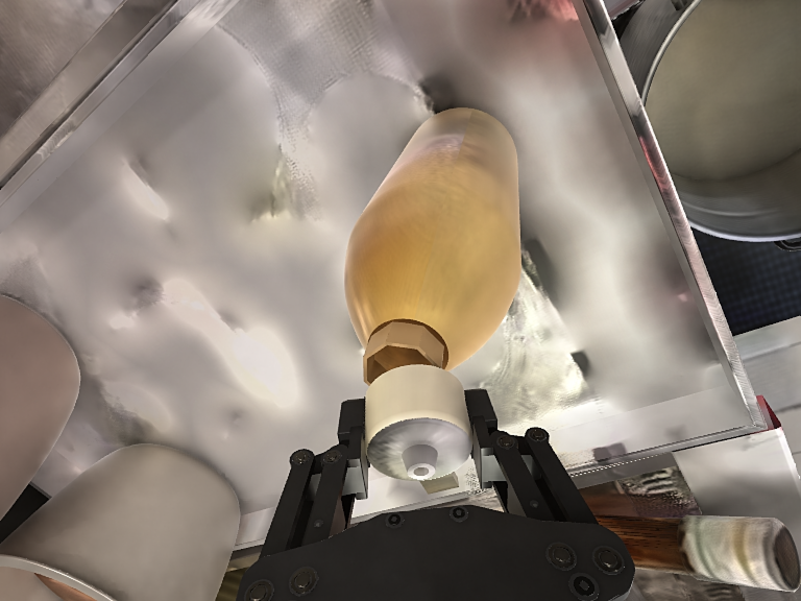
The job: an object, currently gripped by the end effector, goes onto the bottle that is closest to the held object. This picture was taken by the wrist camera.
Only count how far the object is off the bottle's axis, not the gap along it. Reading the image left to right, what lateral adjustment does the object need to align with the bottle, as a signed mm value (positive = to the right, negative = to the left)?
-7.0 mm
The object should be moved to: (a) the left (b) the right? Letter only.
a
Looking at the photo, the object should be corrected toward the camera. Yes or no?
Yes
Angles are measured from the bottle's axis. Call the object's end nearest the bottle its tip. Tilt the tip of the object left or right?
Right
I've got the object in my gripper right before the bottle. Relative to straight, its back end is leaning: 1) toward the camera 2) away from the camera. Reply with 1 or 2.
2
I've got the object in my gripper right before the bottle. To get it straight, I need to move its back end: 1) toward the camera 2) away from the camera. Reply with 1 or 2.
1
